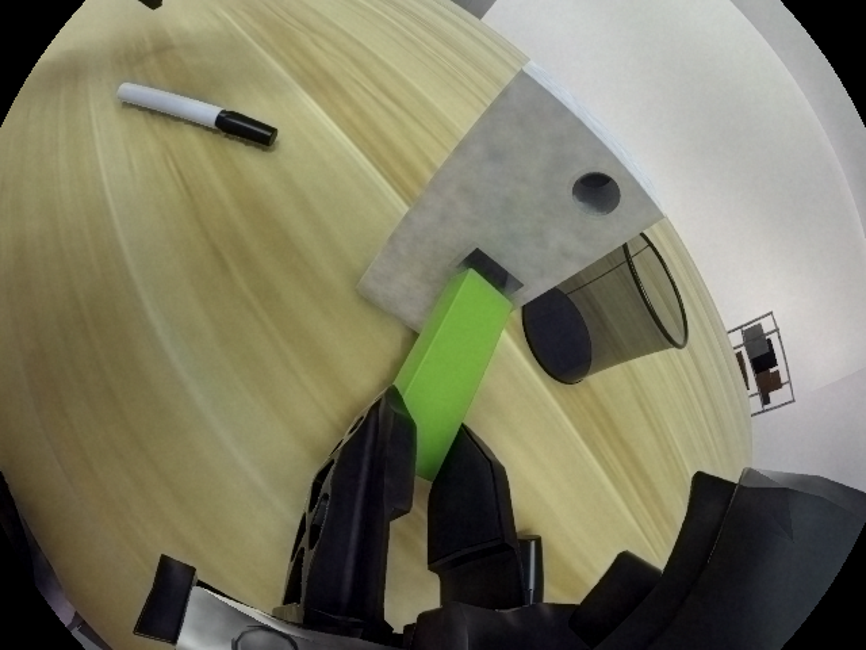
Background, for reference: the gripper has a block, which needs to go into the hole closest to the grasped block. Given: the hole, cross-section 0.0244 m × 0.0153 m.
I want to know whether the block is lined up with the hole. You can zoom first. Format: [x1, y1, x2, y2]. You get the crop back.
[350, 180, 630, 460]
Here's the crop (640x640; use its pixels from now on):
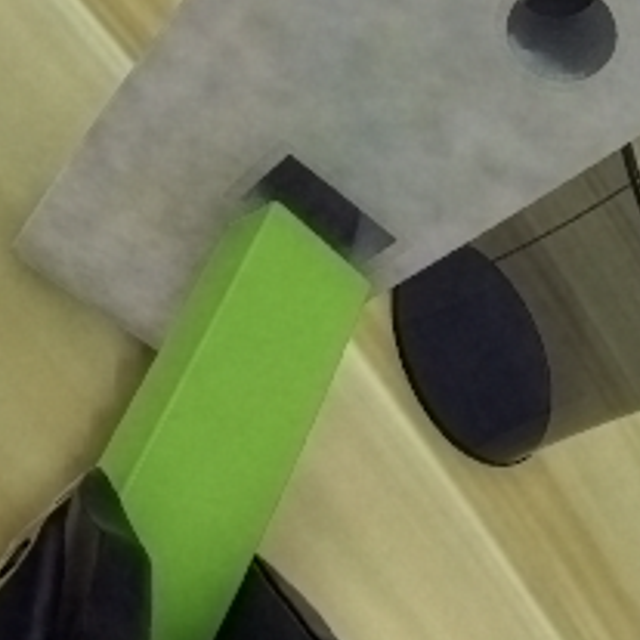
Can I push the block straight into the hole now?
No. Tilt the block's rear end 5.1° right and 9.5° toward the camera, pivoting on its leading end. Roll it 5.6° counterclockwise, as seen from its rear end. Move the block 0.9 mm right and 4.7 mm toward the camera. Then push it straight in.
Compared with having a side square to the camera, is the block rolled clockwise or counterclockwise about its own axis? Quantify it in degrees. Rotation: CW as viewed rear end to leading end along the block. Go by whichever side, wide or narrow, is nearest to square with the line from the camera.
clockwise, 26.7°
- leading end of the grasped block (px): [301, 252]
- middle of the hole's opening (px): [318, 219]
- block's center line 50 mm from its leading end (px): [173, 511]
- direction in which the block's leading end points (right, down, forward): [0.43, -0.81, 0.40]
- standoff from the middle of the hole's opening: 4.5 mm
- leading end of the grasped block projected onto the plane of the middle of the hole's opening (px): [307, 235]
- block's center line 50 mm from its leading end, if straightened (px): [207, 508]
